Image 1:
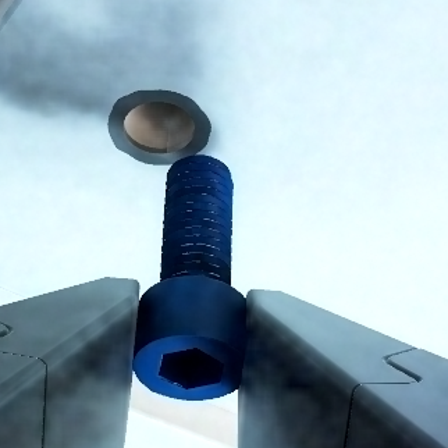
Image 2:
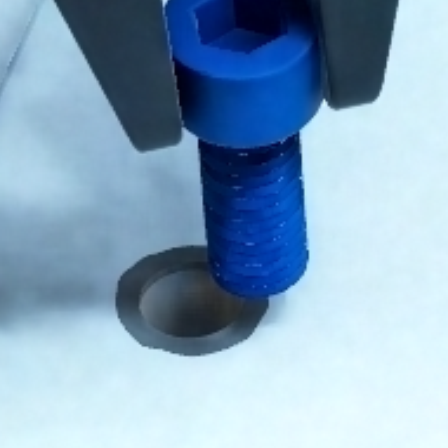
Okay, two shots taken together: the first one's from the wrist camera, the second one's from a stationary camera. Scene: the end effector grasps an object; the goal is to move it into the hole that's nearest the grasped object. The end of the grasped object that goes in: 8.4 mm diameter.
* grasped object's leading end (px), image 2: (259, 265)
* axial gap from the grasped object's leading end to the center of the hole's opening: 5.3 mm
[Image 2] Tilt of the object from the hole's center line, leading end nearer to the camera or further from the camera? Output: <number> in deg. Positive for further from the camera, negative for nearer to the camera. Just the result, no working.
3
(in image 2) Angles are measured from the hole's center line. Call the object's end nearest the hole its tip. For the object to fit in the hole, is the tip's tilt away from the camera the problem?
Yes
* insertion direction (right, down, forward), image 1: [0.01, -0.70, 0.71]
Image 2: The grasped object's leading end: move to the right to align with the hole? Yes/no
no
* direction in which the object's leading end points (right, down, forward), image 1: [0.02, -0.73, 0.68]
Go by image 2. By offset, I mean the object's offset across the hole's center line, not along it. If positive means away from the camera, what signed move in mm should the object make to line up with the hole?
+1.8 mm
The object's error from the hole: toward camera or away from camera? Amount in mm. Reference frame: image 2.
Toward camera, 1.8 mm.
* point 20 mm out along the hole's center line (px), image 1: (151, 249)
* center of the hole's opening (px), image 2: (191, 299)
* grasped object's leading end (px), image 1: (200, 177)
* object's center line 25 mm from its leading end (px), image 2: (242, 53)
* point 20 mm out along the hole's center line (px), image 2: (176, 127)
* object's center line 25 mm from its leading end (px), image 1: (191, 347)
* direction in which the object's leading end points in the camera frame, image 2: [0.06, 0.64, 0.77]
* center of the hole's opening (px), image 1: (159, 128)
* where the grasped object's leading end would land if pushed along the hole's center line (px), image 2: (262, 310)
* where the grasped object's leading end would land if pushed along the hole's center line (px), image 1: (201, 147)
